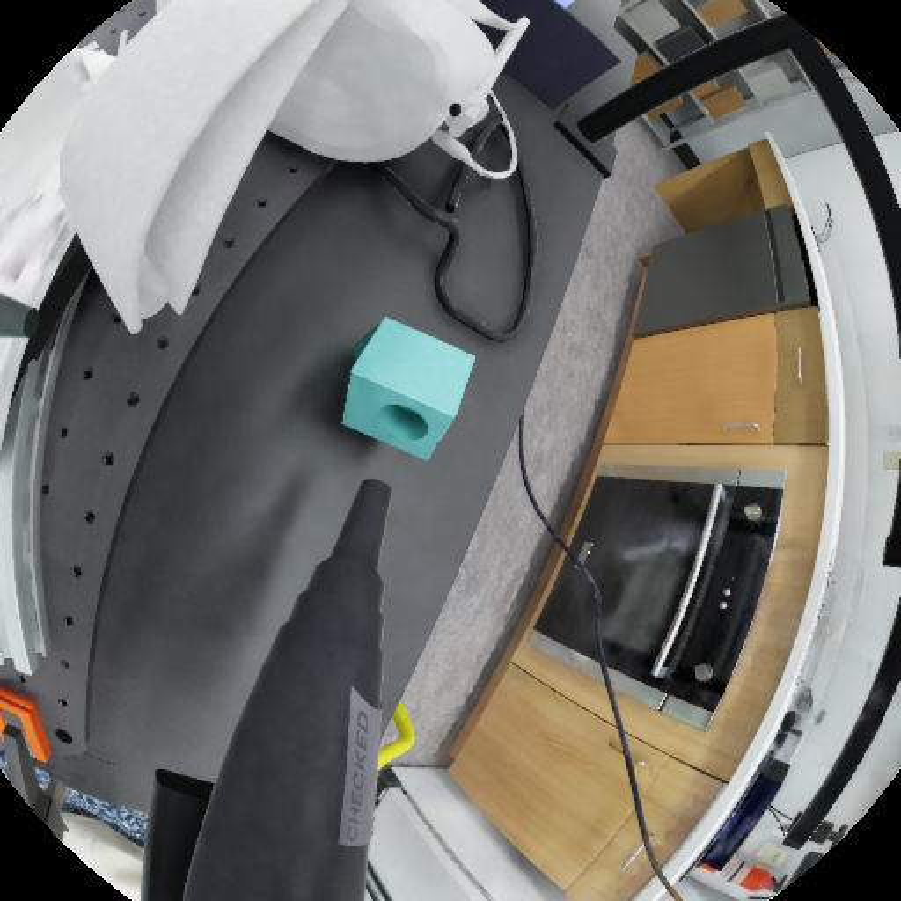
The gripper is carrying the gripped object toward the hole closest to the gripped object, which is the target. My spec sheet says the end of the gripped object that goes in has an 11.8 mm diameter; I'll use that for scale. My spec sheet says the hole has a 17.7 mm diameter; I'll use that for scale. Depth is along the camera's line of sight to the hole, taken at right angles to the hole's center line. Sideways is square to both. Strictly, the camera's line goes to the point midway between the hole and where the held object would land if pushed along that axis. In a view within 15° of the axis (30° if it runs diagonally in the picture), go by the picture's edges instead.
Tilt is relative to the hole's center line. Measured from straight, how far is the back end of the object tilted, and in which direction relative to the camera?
6°, toward the camera
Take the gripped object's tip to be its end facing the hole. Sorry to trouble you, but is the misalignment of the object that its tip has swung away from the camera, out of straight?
Yes
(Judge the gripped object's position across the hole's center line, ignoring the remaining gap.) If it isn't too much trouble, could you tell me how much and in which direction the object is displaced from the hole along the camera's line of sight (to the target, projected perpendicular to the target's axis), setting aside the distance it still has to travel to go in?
4.1 mm away from the camera
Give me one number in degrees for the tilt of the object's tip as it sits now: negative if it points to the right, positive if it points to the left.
+5°
